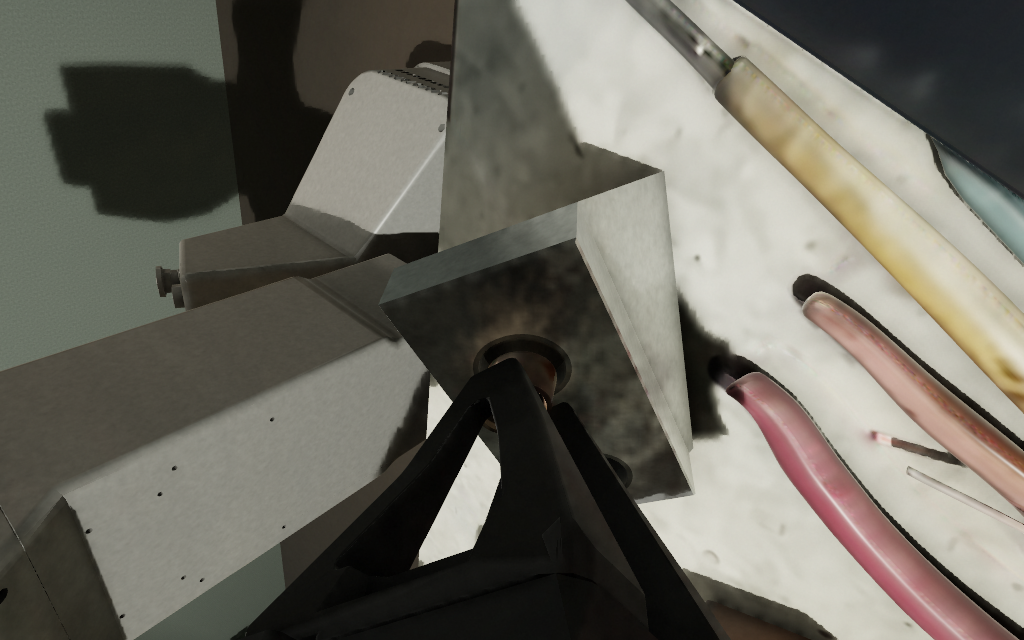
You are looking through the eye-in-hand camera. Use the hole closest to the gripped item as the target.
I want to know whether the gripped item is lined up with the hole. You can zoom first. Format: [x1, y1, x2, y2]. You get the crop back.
[420, 320, 580, 480]
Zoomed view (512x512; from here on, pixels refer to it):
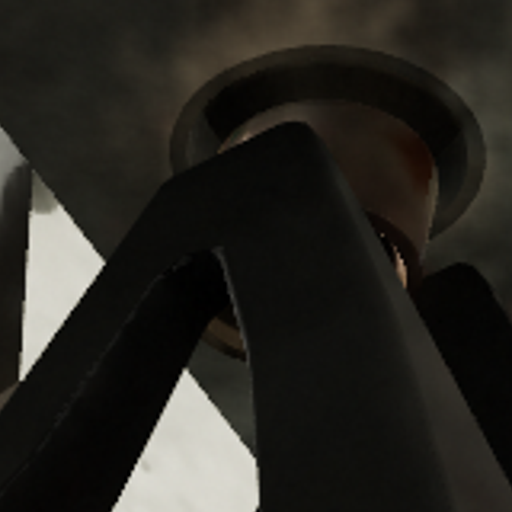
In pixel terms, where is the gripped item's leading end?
(323, 177)
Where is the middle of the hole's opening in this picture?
(326, 160)
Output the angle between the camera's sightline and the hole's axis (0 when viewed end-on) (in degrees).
46 degrees
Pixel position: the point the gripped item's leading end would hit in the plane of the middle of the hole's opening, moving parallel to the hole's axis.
(324, 172)
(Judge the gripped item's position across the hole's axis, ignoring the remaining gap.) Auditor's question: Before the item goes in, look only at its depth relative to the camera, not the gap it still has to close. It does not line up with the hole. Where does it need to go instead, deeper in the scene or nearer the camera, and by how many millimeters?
Nearer the camera, 1.6 mm
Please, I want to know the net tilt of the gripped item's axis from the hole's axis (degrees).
1 degree
